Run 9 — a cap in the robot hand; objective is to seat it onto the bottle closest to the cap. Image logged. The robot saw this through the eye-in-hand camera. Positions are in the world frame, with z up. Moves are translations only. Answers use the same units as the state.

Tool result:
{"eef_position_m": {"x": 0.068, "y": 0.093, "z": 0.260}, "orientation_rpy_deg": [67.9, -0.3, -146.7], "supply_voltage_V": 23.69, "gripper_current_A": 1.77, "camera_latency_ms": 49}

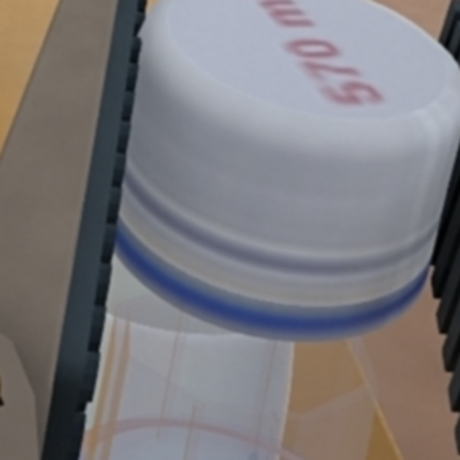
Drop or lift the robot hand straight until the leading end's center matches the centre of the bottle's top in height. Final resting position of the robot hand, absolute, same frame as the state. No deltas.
{"x": 0.068, "y": 0.093, "z": 0.248}

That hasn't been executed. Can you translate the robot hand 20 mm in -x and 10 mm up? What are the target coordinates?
{"x": 0.048, "y": 0.093, "z": 0.270}
